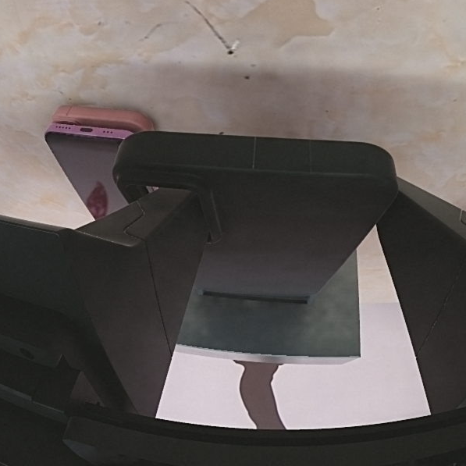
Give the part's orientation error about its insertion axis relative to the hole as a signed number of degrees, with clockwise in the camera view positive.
-1.8°
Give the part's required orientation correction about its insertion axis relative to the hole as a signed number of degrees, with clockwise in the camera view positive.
1.8°
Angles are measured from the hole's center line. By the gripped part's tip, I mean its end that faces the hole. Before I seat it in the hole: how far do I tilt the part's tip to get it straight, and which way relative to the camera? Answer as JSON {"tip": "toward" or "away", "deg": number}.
{"tip": "toward", "deg": 5.4}
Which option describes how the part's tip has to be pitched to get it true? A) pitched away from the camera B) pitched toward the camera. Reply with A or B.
B
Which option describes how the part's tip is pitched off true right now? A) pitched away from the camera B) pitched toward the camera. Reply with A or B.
A
